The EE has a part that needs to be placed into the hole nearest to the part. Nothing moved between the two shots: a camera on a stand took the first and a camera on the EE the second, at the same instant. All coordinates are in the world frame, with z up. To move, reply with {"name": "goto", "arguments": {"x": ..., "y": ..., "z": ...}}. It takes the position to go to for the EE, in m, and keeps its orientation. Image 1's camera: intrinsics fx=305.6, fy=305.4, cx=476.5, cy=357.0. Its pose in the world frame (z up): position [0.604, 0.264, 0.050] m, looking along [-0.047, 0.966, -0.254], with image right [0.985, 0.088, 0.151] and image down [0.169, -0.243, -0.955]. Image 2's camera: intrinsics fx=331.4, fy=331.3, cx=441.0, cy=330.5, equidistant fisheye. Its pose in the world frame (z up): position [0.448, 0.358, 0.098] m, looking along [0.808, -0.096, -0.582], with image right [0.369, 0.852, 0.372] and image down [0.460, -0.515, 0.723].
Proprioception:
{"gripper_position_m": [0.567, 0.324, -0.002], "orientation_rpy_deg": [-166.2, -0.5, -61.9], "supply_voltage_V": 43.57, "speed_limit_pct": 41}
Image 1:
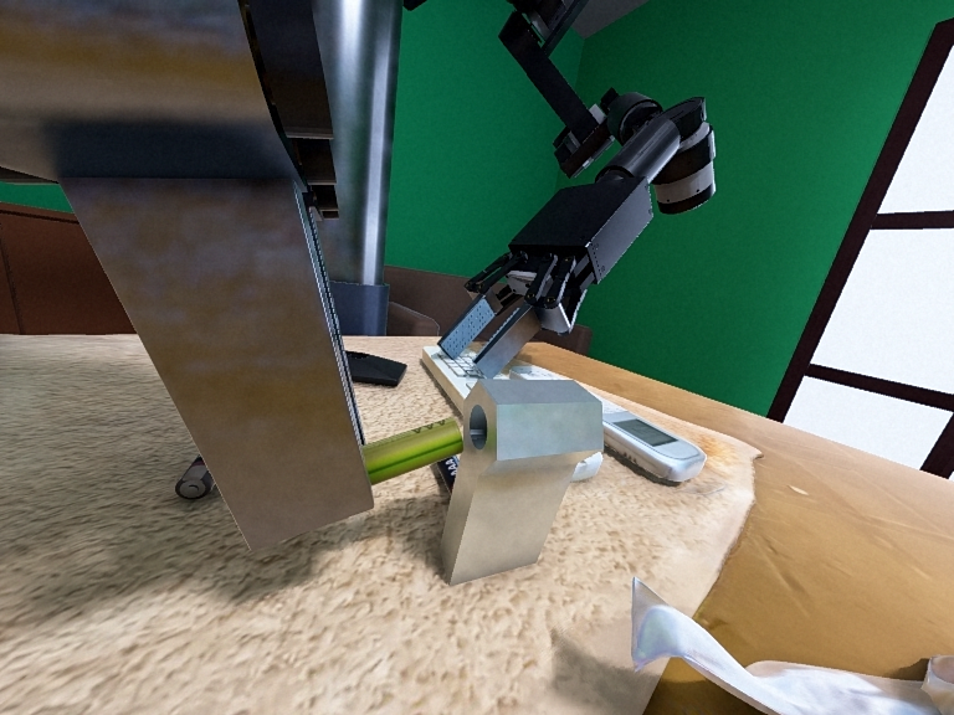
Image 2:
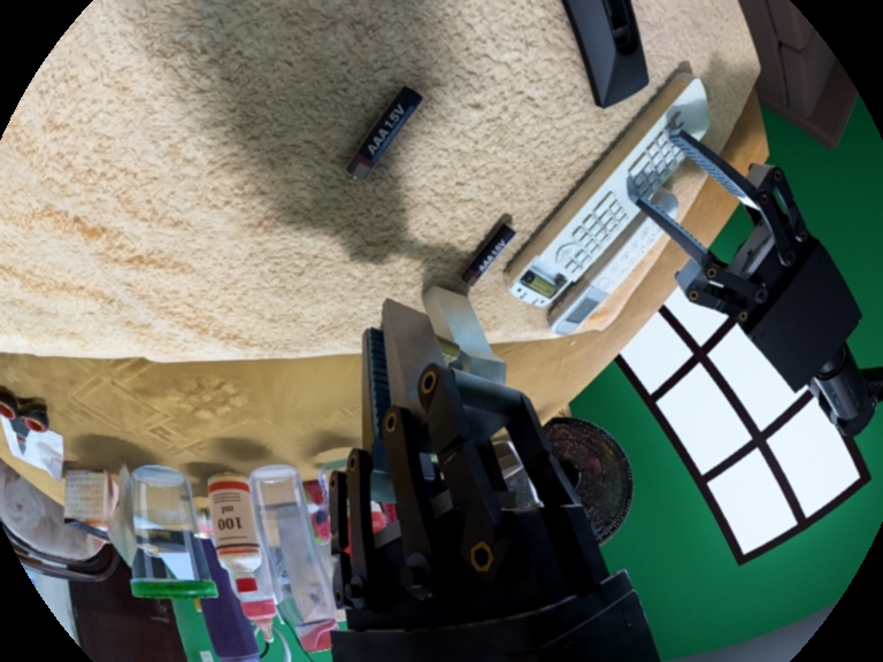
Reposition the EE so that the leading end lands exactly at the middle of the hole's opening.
{"name": "goto", "arguments": {"x": 0.572, "y": 0.320, "z": 0.004}}
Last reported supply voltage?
43.57 V
